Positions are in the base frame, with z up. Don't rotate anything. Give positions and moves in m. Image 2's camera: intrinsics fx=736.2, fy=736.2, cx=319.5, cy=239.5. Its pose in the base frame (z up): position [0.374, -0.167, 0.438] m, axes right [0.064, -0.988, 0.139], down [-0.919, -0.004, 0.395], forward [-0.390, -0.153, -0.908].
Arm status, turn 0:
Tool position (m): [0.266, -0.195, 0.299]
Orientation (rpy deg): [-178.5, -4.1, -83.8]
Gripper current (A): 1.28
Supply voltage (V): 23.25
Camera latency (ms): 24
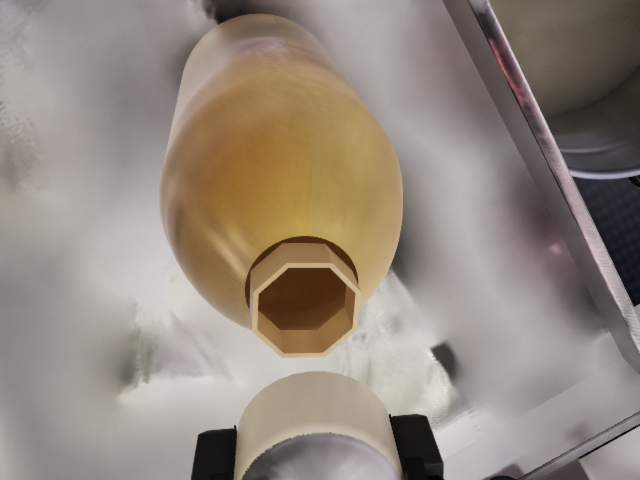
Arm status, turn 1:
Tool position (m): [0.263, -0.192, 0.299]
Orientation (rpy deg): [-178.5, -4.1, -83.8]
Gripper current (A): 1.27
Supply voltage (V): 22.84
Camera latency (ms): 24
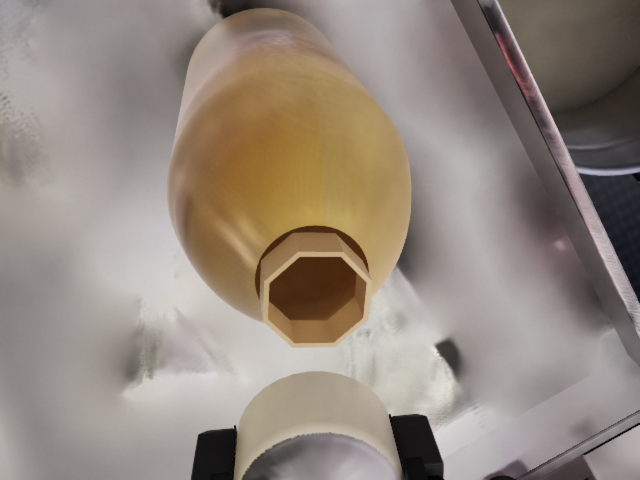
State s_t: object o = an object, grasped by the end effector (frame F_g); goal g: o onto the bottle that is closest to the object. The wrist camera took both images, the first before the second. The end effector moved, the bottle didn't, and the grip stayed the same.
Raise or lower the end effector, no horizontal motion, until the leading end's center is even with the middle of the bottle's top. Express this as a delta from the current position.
[0.000, 0.000, -0.034]
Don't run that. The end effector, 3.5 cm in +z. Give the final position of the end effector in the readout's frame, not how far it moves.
[0.263, -0.192, 0.334]
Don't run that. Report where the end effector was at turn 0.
[0.266, -0.195, 0.299]
